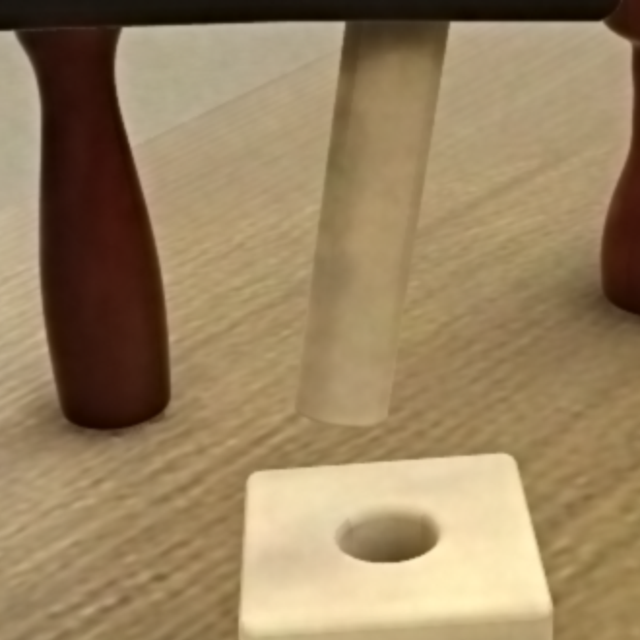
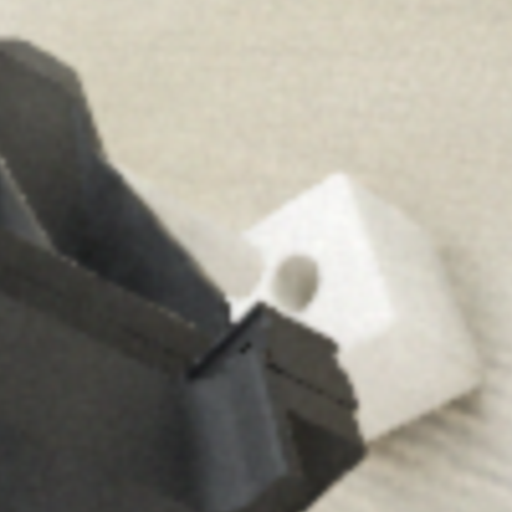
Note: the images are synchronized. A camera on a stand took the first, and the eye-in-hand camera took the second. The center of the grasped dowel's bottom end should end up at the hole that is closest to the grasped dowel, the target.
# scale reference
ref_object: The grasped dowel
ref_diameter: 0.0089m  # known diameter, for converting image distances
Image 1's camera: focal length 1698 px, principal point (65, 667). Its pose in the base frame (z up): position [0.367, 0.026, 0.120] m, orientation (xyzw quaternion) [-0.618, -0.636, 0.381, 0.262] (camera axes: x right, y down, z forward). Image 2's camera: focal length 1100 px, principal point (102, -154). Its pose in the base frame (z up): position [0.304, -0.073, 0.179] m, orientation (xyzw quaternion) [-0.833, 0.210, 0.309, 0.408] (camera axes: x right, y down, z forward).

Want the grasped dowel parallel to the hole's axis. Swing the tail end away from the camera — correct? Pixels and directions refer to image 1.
no
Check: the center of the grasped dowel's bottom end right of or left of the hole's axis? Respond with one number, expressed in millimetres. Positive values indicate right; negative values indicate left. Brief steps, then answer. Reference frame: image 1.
Leading end at (340, 413), hole at (387, 531)
Gap along the axis ≈ 13.5 mm
Pushed straight in, it lands at (346, 533)
Its miss has a component of 41.3 px left
Scale that way ≈ 10.13 px/mm
Offset = 41.3 / 10.13 = 4.1 mm
=> -4.1
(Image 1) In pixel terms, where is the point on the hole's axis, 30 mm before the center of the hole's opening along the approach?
(377, 246)
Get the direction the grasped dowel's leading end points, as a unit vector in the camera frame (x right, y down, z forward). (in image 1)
[-0.07, 0.89, 0.46]
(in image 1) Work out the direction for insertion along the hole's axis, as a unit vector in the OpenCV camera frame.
[0.14, 0.81, 0.57]
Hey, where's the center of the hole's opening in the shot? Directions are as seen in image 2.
(293, 281)
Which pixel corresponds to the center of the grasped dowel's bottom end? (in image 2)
(247, 274)
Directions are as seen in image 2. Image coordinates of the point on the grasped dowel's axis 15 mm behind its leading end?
(173, 231)
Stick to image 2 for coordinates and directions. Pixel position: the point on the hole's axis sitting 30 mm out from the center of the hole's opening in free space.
(176, 211)
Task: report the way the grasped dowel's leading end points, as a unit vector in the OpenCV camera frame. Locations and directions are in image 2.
[0.80, 0.54, 0.26]
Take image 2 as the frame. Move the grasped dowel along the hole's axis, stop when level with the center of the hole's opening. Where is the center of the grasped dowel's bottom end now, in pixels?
(298, 304)
